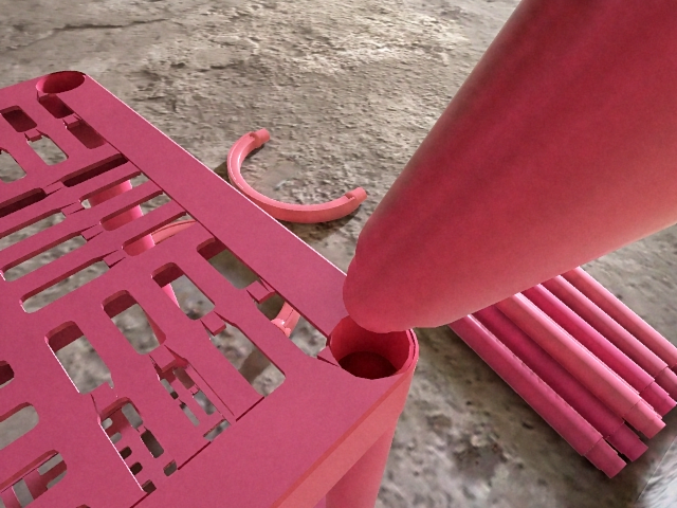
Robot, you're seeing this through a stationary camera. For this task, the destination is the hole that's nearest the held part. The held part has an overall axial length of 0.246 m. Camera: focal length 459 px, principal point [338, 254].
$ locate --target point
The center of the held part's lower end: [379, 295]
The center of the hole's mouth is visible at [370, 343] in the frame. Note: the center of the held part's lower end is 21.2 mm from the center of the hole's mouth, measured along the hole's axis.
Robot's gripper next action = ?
Swing the held part's top 15.4° to the left and 20.7° away from the viewer, pivoting on its bottom. Then guide it straight in.
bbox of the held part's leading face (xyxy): [342, 258, 415, 332]
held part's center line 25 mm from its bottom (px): [420, 261]
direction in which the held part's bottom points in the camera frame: [-0.22, 0.33, 0.92]
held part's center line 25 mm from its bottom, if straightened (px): [390, 216]
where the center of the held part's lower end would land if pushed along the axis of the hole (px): [372, 343]
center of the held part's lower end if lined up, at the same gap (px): [376, 294]
